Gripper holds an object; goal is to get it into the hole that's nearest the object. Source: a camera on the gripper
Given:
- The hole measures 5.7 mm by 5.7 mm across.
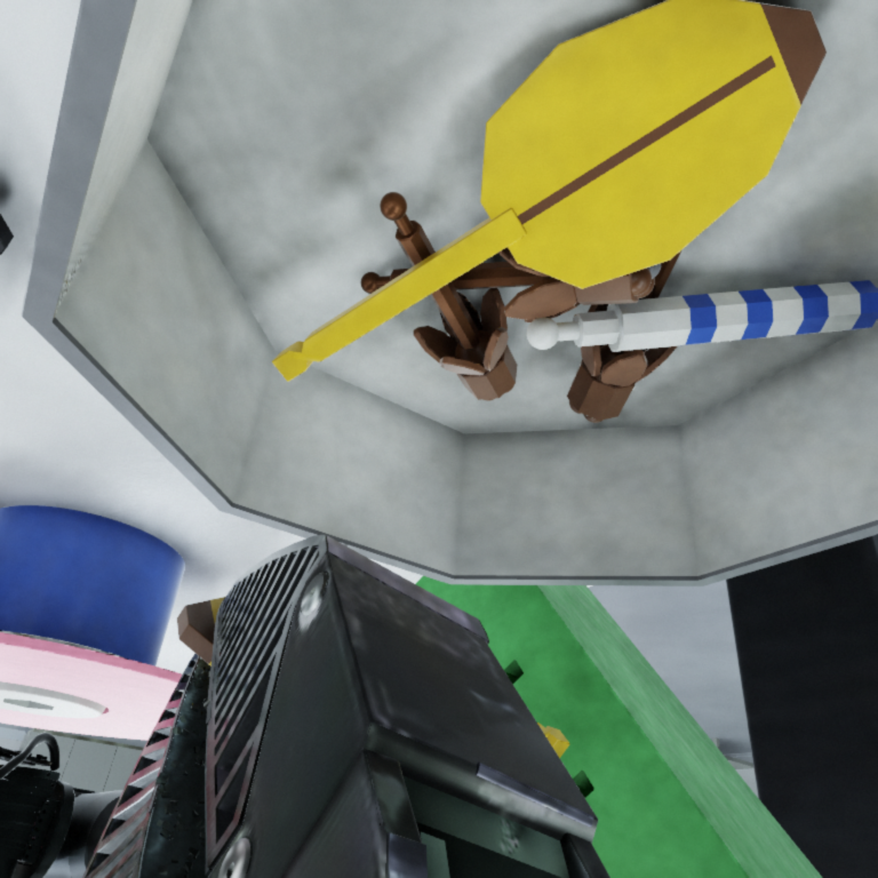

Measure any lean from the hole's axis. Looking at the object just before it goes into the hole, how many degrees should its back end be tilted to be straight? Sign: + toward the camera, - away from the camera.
+7°
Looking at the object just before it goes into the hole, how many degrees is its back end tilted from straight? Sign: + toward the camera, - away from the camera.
-7°
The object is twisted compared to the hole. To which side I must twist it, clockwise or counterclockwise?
Clockwise
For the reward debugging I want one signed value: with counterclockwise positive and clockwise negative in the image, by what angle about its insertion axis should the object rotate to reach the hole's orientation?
-8°
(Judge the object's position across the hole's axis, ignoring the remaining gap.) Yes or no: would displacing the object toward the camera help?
No
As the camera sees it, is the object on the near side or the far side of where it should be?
the near side
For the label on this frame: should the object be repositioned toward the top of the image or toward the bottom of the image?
Bottom
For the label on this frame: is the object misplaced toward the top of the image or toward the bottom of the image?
Top
